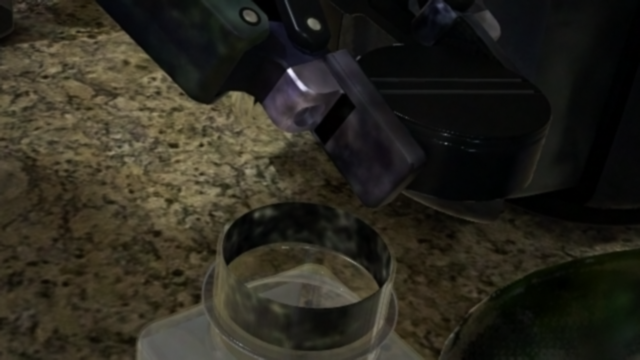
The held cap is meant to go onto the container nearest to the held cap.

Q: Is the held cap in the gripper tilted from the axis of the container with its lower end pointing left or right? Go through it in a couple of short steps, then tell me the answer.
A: Lower end at (435, 148)
20 mm back along its center line: (453, 85)
If it were straight, that would be at (449, 86)
The difference has a component of 3.0 px right
At about 3.68 px/mm, that's 3.0 / 3.68 = 0.8 mm
Its back end leans asin(0.8 / 20) = 2° that way, so its lower end points left
Answer: left
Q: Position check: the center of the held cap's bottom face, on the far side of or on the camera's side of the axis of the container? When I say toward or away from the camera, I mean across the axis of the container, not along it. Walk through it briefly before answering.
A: Lower end at (435, 148), container at (307, 250)
Gap along the axis ≈ 28.1 mm
Pushed straight on, it lands at (418, 227)
Its miss has a component of 43.7 px away from the camera
Scale that way ≈ 2.02 px/mm
Offset = 43.7 / 2.02 = 21.6 mm
Answer: far side
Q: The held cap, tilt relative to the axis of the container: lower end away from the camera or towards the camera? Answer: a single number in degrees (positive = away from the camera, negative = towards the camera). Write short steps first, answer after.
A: If it were straight, the held cap would be seen about 60° from end-on
It's seen about 63° from end-on
Its back end leans 63 - 60 = 3° away from the camera, so its lower end points towards the camera
Answer: -3
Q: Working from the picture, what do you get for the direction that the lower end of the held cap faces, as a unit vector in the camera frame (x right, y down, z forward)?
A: [-0.17, 0.84, 0.51]
